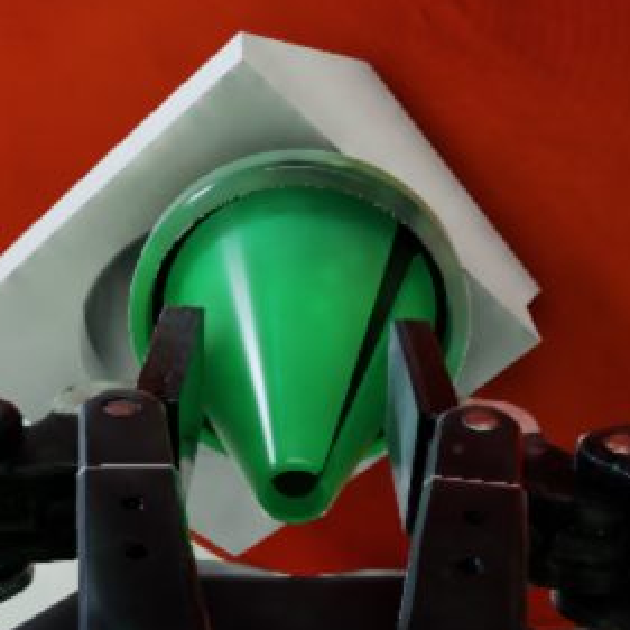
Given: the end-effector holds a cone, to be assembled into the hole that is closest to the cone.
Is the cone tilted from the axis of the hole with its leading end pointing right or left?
Right
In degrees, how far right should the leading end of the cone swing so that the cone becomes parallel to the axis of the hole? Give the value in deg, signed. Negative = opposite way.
-5
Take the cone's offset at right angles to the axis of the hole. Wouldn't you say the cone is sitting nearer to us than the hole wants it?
Yes
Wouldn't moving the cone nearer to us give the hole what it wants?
No
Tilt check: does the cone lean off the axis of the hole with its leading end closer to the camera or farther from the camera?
Farther
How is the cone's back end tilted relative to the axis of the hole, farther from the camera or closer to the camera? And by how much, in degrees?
Closer, 12 degrees
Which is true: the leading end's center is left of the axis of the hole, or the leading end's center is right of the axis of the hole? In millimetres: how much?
Right, 14.4 mm
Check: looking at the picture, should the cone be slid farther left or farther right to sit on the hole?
Farther left
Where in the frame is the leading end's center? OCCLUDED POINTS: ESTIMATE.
(299, 309)
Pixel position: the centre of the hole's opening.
(236, 345)
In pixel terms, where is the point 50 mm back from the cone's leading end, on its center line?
(296, 430)
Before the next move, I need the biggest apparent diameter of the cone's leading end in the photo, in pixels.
330 px
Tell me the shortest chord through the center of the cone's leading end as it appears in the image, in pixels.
299 px
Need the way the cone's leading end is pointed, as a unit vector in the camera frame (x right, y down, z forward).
[-0.01, -0.23, 0.97]
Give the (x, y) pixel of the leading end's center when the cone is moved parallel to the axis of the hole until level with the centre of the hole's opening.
(296, 285)
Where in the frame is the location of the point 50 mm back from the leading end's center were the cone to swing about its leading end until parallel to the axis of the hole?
(323, 477)
